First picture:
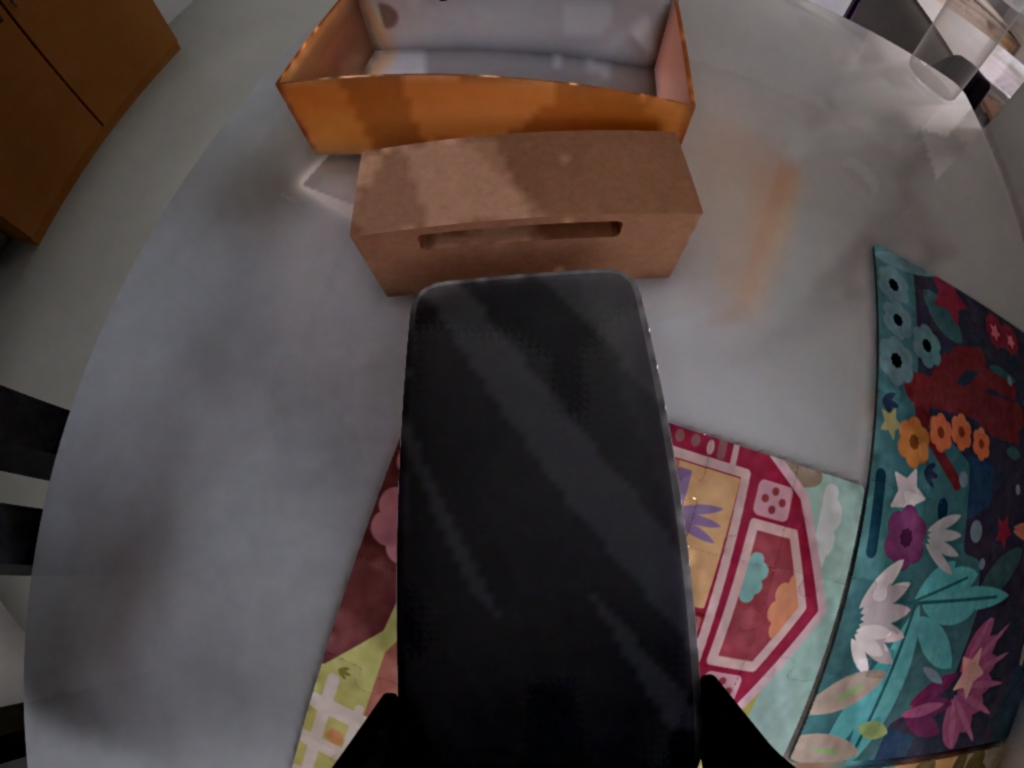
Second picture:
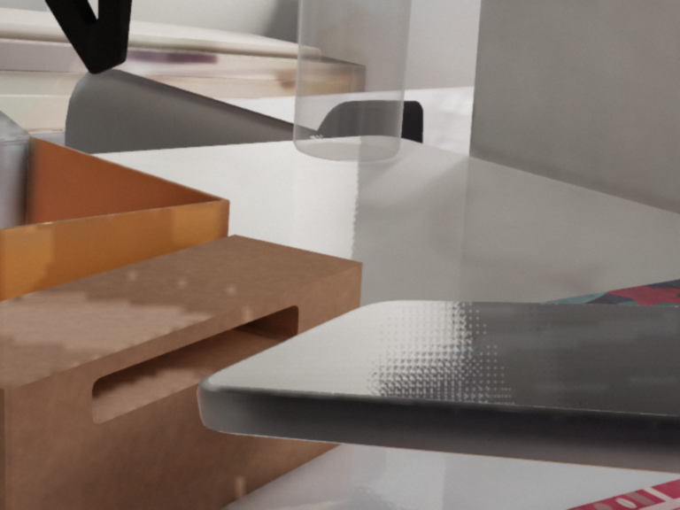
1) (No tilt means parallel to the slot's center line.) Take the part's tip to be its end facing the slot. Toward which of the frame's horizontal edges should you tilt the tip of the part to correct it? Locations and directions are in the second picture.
Toward the top edge

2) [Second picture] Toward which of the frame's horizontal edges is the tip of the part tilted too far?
Toward the bottom edge

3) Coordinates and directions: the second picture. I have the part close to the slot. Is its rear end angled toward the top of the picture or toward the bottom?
Top

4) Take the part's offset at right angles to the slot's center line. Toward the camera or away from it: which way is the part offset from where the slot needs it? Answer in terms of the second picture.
Toward

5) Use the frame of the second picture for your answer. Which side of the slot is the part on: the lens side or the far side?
the lens side

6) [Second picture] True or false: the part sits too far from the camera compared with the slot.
False

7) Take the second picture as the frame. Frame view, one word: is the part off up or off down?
up

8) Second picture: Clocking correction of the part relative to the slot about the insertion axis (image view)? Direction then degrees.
CW 2 deg

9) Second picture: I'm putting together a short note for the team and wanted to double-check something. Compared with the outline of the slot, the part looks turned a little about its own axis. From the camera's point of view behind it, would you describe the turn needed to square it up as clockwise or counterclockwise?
Clockwise

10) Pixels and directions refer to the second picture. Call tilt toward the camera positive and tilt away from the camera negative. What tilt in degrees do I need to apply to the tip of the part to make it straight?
+5°
